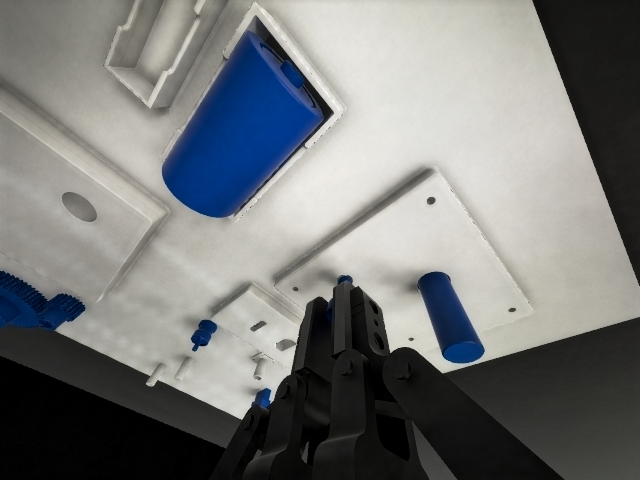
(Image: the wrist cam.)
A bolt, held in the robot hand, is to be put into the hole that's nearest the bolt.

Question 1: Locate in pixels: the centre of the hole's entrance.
(344, 280)

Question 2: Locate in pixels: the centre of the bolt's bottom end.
(345, 281)

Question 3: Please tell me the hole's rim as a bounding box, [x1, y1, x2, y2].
[337, 274, 352, 286]

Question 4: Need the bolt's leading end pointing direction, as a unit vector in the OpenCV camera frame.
[0.20, -0.43, 0.88]

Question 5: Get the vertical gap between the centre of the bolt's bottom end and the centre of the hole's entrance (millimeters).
1 mm

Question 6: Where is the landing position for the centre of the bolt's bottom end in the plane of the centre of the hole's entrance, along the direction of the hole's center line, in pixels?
(345, 280)

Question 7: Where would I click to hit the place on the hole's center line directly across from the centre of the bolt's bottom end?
(344, 281)

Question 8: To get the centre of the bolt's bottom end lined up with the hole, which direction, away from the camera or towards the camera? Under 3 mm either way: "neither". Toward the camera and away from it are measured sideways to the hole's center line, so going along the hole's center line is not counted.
neither
